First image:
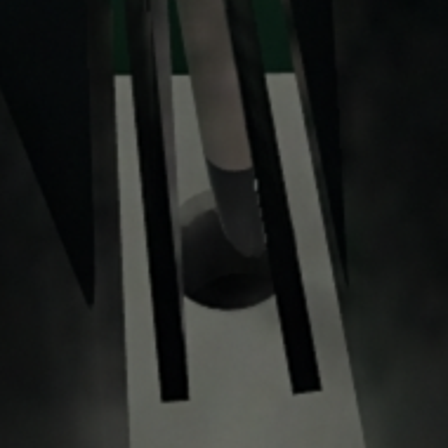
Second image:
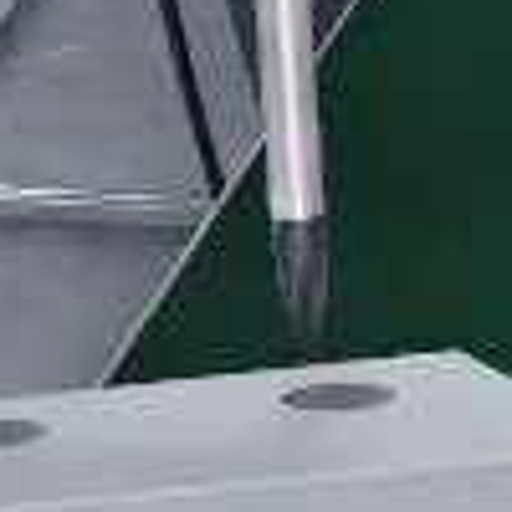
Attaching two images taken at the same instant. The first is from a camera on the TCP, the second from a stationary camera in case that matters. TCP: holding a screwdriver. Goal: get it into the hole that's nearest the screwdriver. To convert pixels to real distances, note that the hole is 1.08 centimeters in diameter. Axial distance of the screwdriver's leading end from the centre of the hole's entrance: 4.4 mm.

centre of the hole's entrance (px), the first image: [228, 246]
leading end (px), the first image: [252, 251]
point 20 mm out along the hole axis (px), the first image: [206, 91]
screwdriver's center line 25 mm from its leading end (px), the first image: [220, 40]
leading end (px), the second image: [308, 360]
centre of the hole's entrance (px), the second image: [337, 396]
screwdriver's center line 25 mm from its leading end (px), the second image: [291, 98]
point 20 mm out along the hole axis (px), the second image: [322, 191]
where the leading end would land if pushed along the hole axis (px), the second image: [312, 405]
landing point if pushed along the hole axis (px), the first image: [256, 282]
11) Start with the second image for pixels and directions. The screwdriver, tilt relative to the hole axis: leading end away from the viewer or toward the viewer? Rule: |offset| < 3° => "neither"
neither
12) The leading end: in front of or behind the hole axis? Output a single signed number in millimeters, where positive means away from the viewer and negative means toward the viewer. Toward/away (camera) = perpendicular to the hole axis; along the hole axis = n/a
-3.0
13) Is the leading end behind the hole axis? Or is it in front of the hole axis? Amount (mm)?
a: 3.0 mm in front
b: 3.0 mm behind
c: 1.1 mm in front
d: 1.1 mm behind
a
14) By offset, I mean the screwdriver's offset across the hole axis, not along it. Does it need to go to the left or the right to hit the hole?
right
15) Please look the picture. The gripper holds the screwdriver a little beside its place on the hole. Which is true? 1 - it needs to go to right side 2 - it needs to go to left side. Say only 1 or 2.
1
